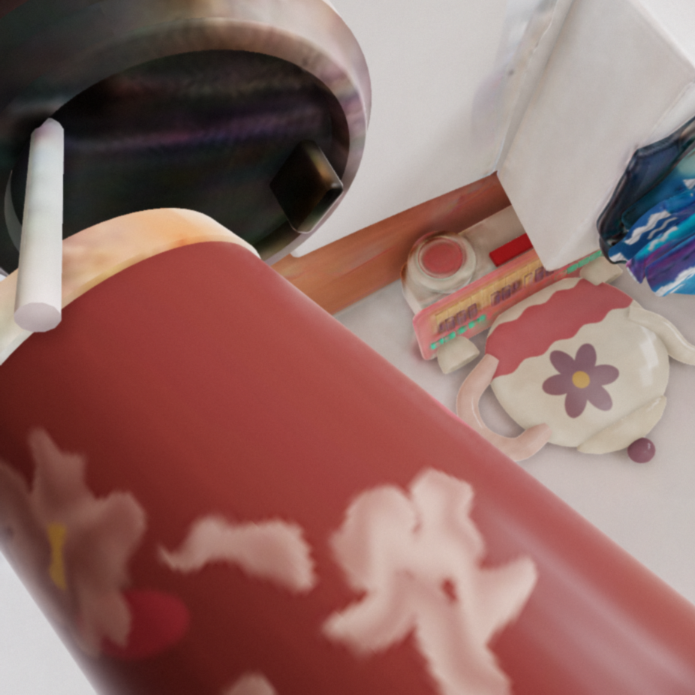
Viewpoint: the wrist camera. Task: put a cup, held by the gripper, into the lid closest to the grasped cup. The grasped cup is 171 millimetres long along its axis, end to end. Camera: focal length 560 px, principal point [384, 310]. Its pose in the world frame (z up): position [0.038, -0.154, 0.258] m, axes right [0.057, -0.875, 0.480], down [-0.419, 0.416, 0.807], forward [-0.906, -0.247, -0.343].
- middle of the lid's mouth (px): [201, 198]
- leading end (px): [102, 336]
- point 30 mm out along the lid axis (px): [257, 311]
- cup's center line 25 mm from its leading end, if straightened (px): [144, 449]
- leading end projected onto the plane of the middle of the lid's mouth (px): [75, 263]
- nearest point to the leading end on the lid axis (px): [235, 265]
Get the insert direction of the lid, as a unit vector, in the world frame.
[0.00, 0.00, -1.00]
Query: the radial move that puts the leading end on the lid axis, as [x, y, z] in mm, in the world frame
[5.2, -28.9, 0.0]
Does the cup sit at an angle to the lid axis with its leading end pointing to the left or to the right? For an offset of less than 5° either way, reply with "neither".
left
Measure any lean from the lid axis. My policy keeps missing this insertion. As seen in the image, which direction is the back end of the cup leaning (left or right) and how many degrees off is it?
Right, 19 degrees
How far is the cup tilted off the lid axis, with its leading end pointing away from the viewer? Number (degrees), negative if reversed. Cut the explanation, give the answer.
-1
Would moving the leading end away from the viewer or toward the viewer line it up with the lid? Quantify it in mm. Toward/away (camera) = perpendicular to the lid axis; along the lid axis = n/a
7.8 mm toward
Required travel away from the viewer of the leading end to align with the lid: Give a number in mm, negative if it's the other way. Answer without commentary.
-7.8
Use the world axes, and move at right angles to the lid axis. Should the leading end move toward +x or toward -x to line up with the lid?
+x
